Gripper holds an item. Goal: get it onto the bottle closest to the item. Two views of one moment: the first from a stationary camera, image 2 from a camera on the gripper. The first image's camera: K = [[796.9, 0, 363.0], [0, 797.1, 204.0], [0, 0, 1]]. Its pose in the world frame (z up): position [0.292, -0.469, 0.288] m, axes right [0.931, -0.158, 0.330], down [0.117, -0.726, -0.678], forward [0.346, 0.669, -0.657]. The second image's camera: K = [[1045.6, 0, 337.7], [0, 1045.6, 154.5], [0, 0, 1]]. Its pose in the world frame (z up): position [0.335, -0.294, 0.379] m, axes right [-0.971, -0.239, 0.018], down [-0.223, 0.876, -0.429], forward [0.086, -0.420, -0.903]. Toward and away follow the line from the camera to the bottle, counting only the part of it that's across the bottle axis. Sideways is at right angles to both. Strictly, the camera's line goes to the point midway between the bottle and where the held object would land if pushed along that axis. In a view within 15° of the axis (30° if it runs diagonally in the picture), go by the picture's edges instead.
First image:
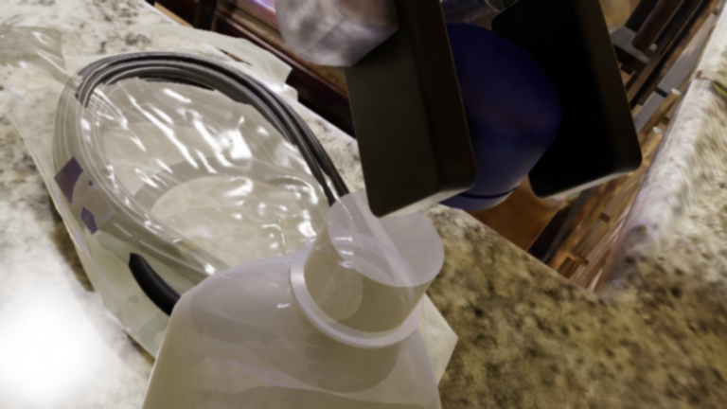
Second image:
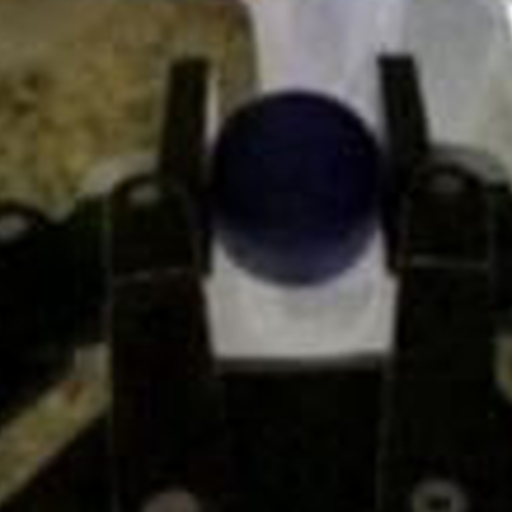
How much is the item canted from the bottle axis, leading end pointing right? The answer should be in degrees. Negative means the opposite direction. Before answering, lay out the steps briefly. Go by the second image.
Leading end at (296, 211)
20 mm back along its center line: (293, 157)
If it were straight, that would be at (294, 165)
The difference has a component of 0.7 px left
At about 6.04 px/mm, that's 0.7 / 6.04 = 0.1 mm
Its back end leans asin(0.1 / 20) = 0° that way
Answer: 0
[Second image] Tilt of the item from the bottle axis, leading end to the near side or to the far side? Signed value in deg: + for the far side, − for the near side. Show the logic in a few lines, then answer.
Leading end at (296, 211)
20 mm back along its center line: (293, 157)
If it were straight, that would be at (294, 165)
The difference has a component of 8.3 px to the far side
At about 5.47 px/mm, that's 8.3 / 5.47 = 1.5 mm
Its back end leans asin(1.5 / 20) = 4° that way, so its leading end points to the near side
Answer: -4
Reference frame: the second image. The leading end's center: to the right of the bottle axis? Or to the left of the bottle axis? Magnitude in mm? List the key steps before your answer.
Leading end at (296, 211), bottle at (309, 257)
Gap along the axis ≈ 25.3 mm
Pushed straight on, it lands at (298, 258)
Its miss has a component of 10.5 px left
Scale that way ≈ 4.89 px/mm
Offset = 10.5 / 4.89 = 2.1 mm
Answer: 2.1 mm left
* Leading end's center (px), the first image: (442, 146)
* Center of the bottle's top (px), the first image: (386, 235)
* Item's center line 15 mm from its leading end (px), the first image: (480, 88)
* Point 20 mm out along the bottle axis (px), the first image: (423, 167)
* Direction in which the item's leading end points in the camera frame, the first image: [-0.36, 0.62, 0.69]
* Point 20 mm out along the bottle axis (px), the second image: (308, 221)
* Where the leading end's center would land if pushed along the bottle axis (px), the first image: (394, 234)
